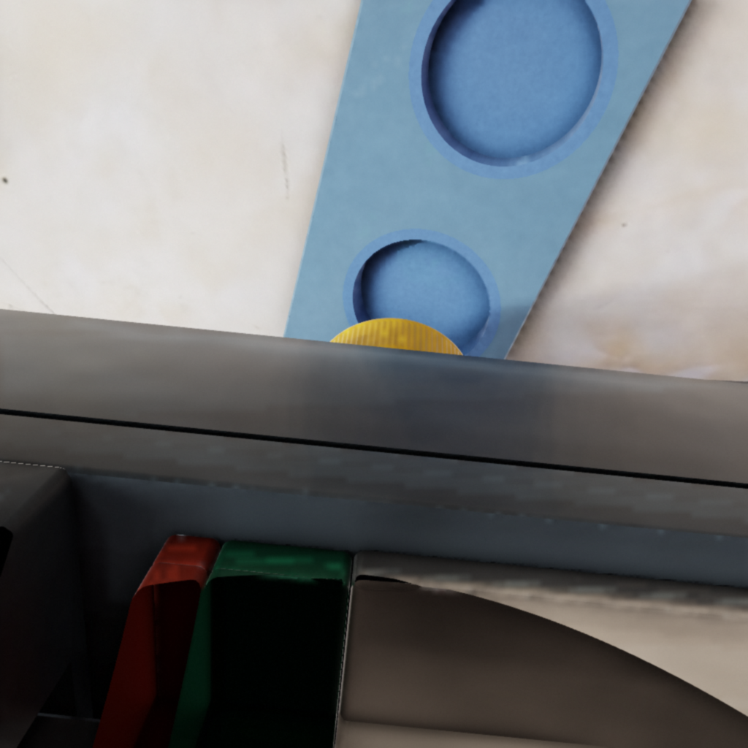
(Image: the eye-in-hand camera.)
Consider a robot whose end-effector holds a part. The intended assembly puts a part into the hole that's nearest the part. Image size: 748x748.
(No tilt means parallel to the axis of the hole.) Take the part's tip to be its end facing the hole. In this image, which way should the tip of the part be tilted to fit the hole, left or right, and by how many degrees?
Right, 9.7 degrees
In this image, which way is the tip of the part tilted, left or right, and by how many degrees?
Left, 9.7 degrees
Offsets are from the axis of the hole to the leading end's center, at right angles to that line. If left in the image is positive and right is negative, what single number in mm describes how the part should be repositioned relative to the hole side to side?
+2 mm
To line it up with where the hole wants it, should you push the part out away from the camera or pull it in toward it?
Pull in
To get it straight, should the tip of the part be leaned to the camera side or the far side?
Lean it 4.9° to the camera side.
